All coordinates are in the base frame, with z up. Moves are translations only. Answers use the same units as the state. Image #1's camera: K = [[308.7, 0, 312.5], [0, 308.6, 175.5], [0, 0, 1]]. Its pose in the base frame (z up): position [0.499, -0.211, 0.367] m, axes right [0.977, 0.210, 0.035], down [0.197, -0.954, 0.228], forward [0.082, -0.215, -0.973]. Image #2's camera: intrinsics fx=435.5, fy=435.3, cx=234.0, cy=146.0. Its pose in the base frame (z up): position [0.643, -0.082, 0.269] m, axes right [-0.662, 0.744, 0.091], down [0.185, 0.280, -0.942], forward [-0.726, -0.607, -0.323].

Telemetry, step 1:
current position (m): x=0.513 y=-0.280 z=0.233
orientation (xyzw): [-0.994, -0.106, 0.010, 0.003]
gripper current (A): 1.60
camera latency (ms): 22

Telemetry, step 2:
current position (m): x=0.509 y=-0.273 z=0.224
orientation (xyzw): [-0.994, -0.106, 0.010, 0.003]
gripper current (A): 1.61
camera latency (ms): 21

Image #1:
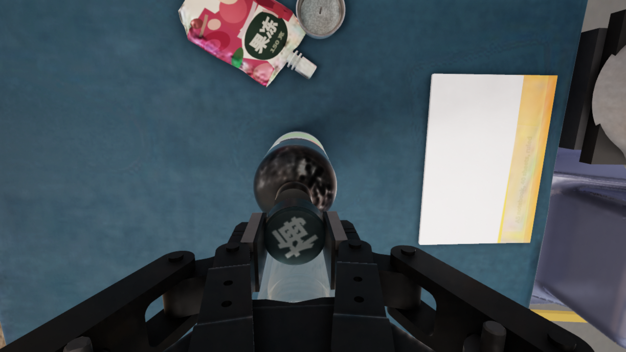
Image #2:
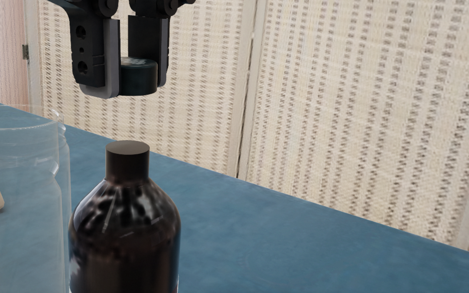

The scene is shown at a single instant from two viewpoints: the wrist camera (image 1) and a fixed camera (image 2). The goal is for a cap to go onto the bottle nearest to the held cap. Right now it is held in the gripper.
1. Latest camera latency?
21 ms
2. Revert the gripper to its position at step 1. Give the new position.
x=0.513 y=-0.280 z=0.233
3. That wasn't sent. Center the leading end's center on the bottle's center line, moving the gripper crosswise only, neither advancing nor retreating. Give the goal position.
x=0.508 y=-0.275 z=0.224
